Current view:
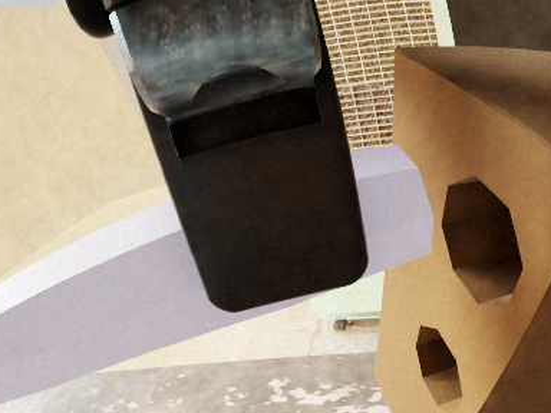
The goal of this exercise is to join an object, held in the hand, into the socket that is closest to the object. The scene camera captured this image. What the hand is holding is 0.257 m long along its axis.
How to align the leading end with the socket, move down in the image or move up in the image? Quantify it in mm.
9.6 mm down
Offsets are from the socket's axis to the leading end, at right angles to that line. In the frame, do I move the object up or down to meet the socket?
down
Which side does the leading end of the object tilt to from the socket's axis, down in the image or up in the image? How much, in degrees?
1° up
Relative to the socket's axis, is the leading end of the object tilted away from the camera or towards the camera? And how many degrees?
6° towards
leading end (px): (407,202)
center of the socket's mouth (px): (477,243)
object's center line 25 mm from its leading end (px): (263,241)
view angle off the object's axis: 70°
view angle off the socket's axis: 57°
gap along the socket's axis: 11.4 mm
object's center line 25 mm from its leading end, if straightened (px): (263,238)
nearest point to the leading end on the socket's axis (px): (423,256)
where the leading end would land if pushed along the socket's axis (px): (462,191)
